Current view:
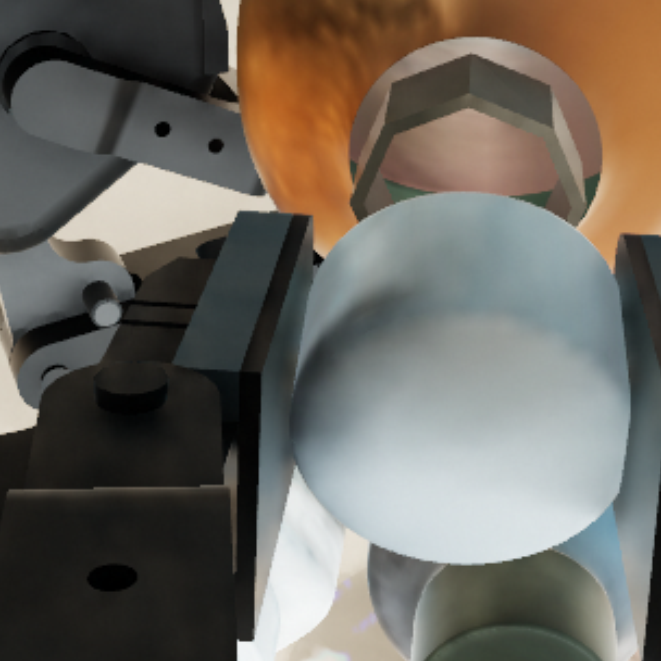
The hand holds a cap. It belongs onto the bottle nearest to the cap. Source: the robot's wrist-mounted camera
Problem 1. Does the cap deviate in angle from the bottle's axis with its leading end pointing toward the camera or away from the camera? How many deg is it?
Toward, 12 degrees
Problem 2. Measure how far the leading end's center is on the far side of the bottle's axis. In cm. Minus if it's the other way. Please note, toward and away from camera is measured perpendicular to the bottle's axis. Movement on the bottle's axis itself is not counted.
0.3
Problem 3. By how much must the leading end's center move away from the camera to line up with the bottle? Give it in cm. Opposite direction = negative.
-0.3
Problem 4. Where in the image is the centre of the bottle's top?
(467, 205)
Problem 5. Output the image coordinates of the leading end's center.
(465, 317)
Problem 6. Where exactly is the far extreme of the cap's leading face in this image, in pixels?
(459, 437)
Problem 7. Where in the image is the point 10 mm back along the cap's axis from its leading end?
(463, 389)
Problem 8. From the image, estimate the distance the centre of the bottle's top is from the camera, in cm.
17.5 cm
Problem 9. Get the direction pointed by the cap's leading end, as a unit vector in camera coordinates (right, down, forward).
[0.04, -0.50, 0.86]
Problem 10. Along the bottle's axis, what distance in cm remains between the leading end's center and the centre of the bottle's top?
1.9 cm
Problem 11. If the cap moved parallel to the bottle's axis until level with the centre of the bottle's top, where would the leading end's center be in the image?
(469, 236)
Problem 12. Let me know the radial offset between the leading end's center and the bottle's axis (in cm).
0.3 cm
